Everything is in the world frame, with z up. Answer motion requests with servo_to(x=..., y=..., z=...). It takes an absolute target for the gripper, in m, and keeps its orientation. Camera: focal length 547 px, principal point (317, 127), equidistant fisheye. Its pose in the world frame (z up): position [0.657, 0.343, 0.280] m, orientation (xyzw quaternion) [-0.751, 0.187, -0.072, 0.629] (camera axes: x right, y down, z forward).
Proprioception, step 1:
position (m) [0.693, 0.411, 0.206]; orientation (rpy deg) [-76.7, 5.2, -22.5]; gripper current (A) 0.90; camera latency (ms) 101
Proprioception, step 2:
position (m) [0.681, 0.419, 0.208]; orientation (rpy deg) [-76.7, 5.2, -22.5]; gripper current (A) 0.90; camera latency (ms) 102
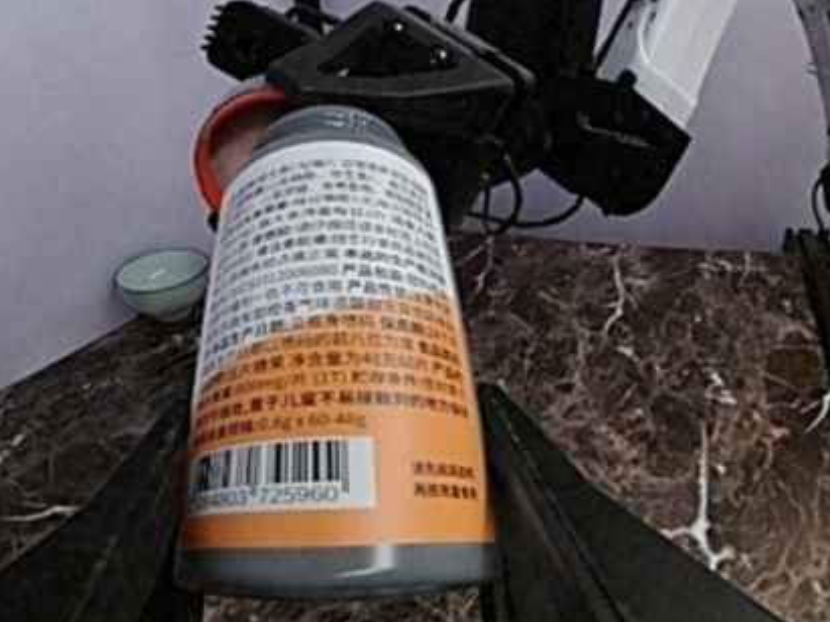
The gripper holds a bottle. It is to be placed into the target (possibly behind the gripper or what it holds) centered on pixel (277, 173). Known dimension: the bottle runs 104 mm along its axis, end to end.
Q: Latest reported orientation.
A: [-76.7, 5.2, -22.5]
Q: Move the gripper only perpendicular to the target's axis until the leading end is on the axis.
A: servo_to(x=0.667, y=0.426, z=0.202)
